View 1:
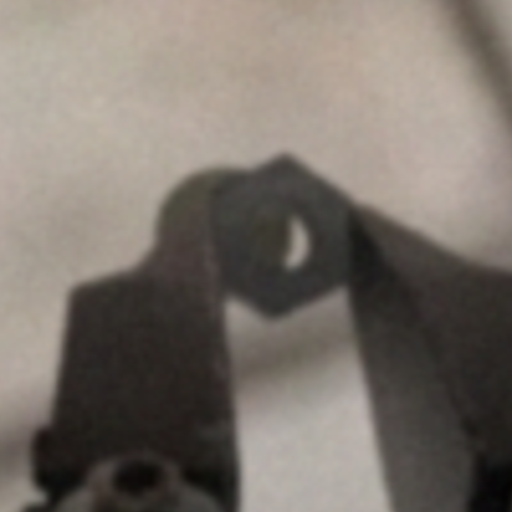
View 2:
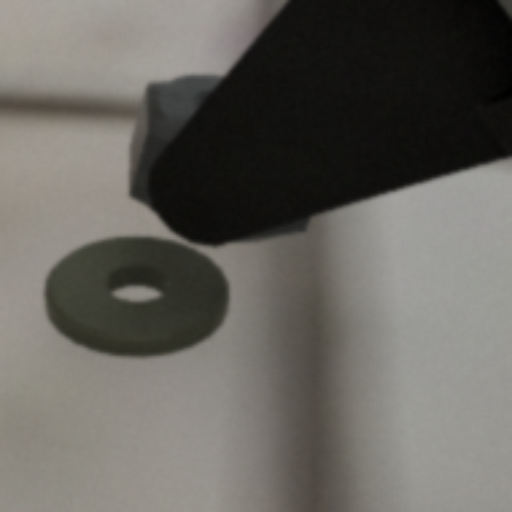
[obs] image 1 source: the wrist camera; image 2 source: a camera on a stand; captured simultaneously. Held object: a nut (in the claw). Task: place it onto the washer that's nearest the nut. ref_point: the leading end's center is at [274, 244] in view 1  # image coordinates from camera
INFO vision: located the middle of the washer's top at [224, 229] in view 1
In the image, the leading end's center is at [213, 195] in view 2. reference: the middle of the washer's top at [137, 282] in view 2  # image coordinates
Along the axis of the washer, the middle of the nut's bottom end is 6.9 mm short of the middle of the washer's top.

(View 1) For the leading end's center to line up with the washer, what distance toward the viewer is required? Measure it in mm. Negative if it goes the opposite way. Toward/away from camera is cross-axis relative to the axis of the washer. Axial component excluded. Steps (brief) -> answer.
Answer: View 1: leading end at [274, 244], washer at [224, 229]
View 2: leading end at [213, 195], washer at [137, 282]
Let g be the gap along the axis, d the offset away from view 1's camera, and s the offset to the right in view 1
s ≈ 5.6 mm
In view 1 it looks -2.0 mm out along the axis: 0.34 g + 0.94 d - 0.06 s = -2.0
In view 2 it looks 7.6 mm out along the axis: 0.83 g + 0.23 d + 0.51 s = 7.6
Solving: g = 6.9 mm, d = -4.3 mm
Answer: -4.3
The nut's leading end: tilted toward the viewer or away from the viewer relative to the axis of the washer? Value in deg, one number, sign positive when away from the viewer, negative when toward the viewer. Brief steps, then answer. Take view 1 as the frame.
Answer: Leading end at [274, 244]
10 mm back along its center line: [283, 231]
If it were straight, that would be at [276, 212]
The difference has a component of 18.0 px toward the viewer
At about 9.4 px/mm, that's 18.0 / 9.4 = 1.9 mm
Its rear end leans asin(1.9 / 10) = 11° that way, so its leading end points away from the viewer
Answer: 11
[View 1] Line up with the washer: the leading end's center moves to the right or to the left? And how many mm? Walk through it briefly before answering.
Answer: Leading end at [274, 244], washer at [224, 229]
Gap along the axis ≈ 6.9 mm
Pushed straight on, it lands at [273, 264]
Its miss has a component of 49.2 px to the right
Scale that way ≈ 8.8 px/mm
Offset = 49.2 / 8.8 = 5.6 mm
Answer: Left, 5.6 mm
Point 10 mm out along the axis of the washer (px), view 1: [222, 198]
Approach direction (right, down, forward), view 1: [0.08, 0.24, 0.97]
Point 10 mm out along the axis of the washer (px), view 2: [141, 181]
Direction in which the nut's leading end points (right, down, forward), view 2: [-0.34, 0.68, 0.65]
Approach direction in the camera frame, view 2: [-0.14, 0.71, 0.69]
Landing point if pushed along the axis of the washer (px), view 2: [208, 263]
